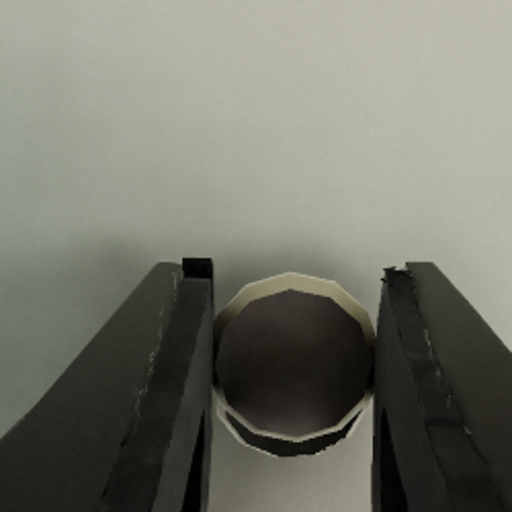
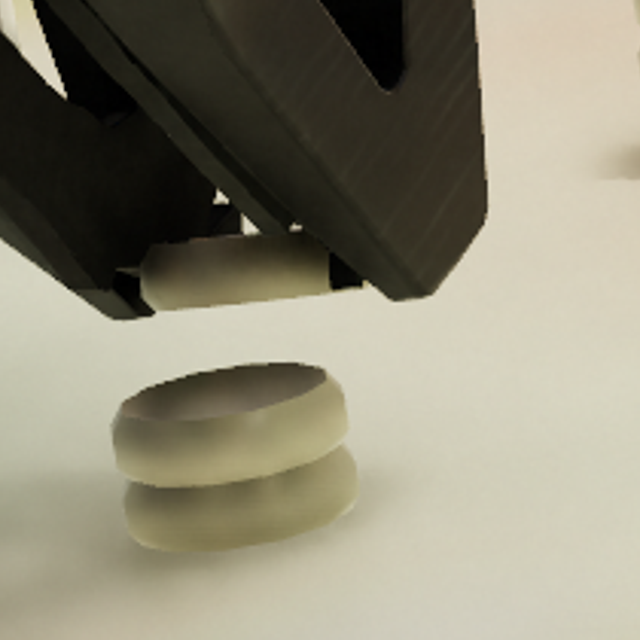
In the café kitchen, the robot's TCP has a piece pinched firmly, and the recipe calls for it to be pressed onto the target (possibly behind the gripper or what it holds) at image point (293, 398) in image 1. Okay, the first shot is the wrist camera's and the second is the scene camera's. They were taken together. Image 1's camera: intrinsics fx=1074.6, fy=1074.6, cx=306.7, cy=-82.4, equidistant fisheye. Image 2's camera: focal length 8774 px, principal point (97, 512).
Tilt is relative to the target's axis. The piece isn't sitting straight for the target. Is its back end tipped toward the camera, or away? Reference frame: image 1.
Toward
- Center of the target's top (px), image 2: (224, 391)
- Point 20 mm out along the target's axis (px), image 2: (174, 103)
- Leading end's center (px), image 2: (263, 299)
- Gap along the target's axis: 4.4 mm
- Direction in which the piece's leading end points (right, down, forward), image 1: [-0.02, 0.16, 0.99]
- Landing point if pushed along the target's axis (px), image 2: (274, 361)
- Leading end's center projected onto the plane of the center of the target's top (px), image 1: (290, 334)
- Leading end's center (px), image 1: (293, 352)
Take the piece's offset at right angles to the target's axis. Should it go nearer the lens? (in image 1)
No
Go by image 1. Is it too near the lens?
Yes
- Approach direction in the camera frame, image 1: [-0.07, -0.04, 1.00]
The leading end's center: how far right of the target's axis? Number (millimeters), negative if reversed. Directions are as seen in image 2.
3.7
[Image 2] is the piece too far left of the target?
no
